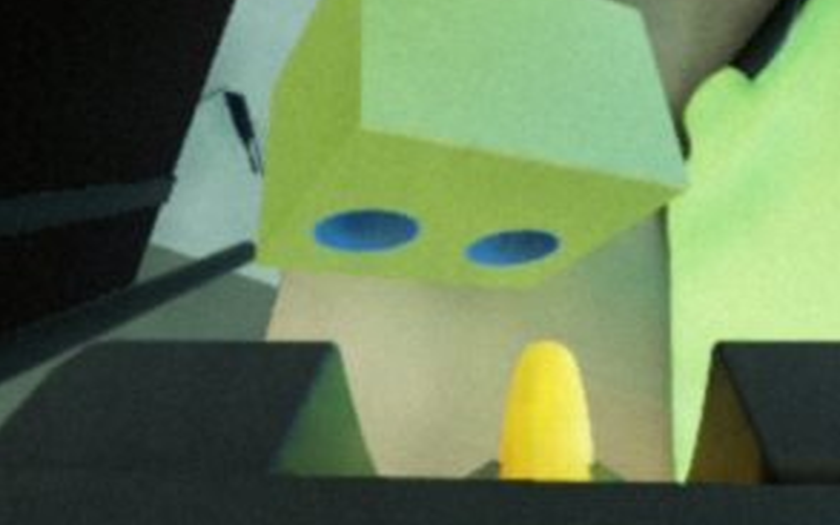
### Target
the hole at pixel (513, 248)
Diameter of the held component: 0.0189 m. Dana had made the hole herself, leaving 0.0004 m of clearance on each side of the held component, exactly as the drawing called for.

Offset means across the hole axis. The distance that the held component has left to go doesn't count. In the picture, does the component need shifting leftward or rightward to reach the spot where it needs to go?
It needs shifting leftward.
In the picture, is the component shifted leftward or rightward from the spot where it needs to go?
It's shifted rightward.
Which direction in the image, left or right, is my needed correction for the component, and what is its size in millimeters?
Left, 4.7 mm
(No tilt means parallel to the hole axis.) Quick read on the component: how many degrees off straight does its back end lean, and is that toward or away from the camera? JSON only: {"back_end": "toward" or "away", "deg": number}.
{"back_end": "away", "deg": 14.1}
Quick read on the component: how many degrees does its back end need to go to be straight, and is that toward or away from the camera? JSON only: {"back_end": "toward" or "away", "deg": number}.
{"back_end": "toward", "deg": 14.1}
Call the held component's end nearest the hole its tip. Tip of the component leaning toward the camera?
Yes
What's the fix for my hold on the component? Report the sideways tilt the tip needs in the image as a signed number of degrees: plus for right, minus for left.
-9.0°
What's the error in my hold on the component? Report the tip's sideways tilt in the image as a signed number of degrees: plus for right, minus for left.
9.0°
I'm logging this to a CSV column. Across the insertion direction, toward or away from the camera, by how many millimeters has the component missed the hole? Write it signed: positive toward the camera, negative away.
-11.4
